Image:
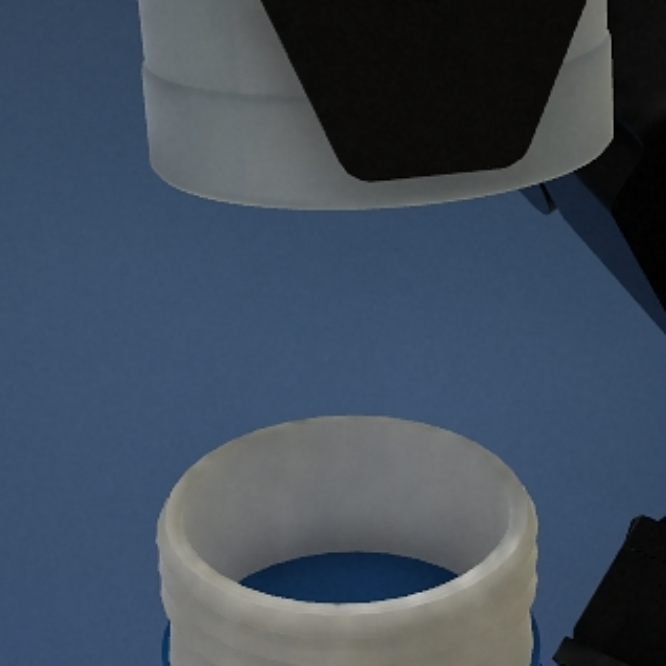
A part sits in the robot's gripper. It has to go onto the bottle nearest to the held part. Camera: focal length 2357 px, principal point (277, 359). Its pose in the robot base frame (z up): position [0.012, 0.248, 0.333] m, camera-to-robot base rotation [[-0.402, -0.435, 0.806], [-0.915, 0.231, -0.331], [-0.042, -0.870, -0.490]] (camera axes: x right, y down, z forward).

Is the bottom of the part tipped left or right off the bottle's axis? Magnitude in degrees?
2° right

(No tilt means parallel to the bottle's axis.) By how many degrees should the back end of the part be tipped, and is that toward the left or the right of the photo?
2°, toward the right.

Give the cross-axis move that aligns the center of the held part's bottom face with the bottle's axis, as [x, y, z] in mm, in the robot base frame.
[-6.5, 7.4, 0.0]

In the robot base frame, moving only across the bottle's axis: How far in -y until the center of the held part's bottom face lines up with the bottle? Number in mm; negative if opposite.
-7.4

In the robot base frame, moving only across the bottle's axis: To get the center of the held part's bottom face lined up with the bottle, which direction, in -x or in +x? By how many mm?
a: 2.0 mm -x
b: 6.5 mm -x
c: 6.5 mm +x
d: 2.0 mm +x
b

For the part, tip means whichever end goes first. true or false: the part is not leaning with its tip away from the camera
true

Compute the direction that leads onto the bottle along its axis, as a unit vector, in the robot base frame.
[0.00, 0.00, -1.00]

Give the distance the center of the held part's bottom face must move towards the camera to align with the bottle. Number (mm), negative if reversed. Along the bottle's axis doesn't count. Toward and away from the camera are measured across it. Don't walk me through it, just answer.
9.0

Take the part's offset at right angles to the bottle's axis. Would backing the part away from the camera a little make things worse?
Yes

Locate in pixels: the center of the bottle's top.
(346, 508)

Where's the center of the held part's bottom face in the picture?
(380, 149)

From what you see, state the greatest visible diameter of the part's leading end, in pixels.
462

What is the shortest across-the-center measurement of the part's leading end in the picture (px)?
113

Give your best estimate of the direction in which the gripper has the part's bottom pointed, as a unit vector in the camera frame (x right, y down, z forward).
[0.07, 0.94, 0.32]

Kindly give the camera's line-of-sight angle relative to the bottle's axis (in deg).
57

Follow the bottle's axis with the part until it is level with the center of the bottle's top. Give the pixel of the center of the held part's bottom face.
(387, 456)

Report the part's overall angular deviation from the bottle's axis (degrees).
11
